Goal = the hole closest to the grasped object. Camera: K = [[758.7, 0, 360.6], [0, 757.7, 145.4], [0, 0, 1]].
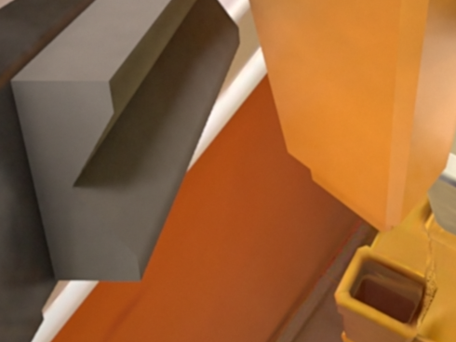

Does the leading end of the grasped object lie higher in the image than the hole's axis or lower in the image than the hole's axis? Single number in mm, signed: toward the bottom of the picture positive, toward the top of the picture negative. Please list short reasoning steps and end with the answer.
Bottom at (365, 182), hole at (386, 291)
Gap along the axis ≈ 118.5 mm
Pushed straight in, it lands at (360, 268)
Its miss has a component of 23.3 px toward the top of the picture
Scale that way ≈ 2.48 px/mm
Offset = 23.3 / 2.48 = 9.4 mm
So: -9.4

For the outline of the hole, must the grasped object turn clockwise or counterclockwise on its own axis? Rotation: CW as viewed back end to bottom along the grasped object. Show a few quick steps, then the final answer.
Across its bottom, its midline runs from (327, 153) to (406, 212)
Matched to the hole, that would run from (321, 161) to (411, 203)
So it's rolled about 12° clockwise
So: Counterclockwise

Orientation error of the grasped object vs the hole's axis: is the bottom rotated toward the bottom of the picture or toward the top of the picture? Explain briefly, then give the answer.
Bottom at (365, 182)
50 mm back along its center line: (364, 95)
If it were straight, that would be at (370, 107)
The difference has a component of 12.0 px toward the top of the picture
At about 4.69 px/mm, that's 12.0 / 4.69 = 2.6 mm
Its back end leans asin(2.6 / 50) = 3° that way, so its bottom points toward the bottom of the picture
So: Down

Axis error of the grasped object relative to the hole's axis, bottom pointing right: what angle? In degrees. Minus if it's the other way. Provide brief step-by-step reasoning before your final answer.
Bottom at (365, 182)
50 mm back along its center line: (364, 95)
If it were straight, that would be at (370, 107)
The difference has a component of 5.2 px left
At about 5.1 px/mm, that's 5.2 / 5.1 = 1.0 mm
Its back end leans asin(1.0 / 50) = 1° that way, so its bottom points right
So: 1
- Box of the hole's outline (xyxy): [346, 257, 426, 326]
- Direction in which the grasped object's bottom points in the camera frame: [0.01, 0.39, 0.92]
